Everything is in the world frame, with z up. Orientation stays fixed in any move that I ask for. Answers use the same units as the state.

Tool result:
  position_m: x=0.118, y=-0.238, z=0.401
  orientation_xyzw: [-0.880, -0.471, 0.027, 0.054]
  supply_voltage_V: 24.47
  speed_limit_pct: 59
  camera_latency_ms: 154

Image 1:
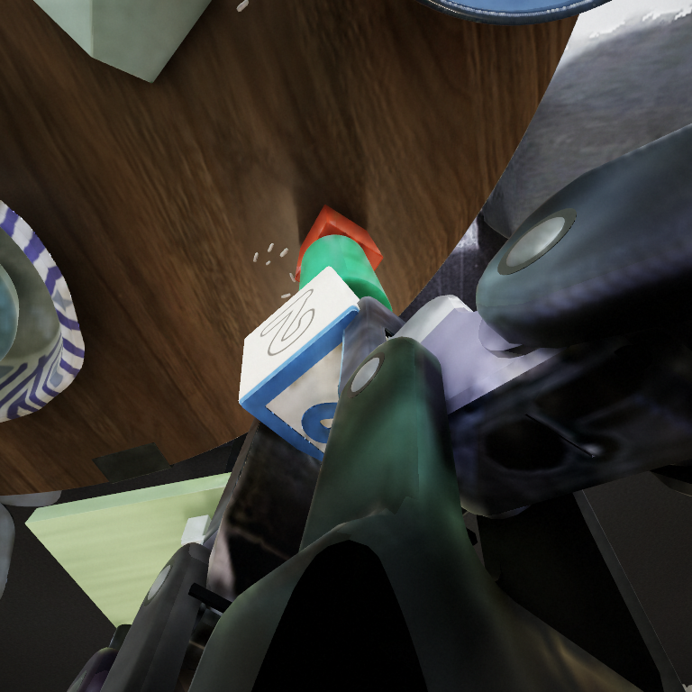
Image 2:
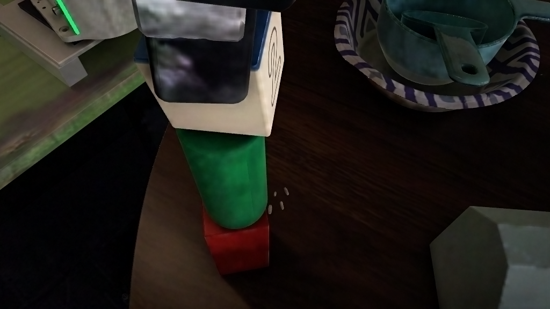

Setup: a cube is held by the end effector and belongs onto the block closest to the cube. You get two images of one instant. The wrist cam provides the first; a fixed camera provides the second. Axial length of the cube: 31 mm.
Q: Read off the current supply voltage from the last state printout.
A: 24.47 V

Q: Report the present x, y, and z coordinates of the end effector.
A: x=0.118, y=-0.238, z=0.401

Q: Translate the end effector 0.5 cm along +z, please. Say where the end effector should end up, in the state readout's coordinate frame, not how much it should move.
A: x=0.118, y=-0.238, z=0.406
